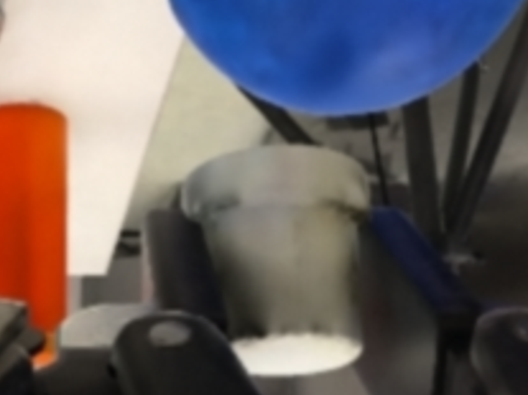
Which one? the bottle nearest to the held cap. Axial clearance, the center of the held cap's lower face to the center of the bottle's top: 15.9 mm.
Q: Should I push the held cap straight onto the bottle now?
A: Not yet. Swing the held cap's back end 3.9 deg further from the camera, pivoting on its leading end. Move the held cap 14.2 mm to the right and 9.7 mm further from the camera. Then guide it straight on.
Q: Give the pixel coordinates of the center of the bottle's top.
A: x=367, y=99
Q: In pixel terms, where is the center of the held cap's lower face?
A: x=272, y=183
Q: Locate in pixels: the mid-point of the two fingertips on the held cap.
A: x=267, y=273
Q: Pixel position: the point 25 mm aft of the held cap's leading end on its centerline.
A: x=287, y=357
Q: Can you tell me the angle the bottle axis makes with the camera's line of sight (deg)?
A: 66.0 deg
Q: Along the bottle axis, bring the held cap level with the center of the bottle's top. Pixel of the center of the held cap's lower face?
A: x=266, y=81
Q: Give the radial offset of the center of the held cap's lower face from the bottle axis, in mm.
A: 17.2 mm
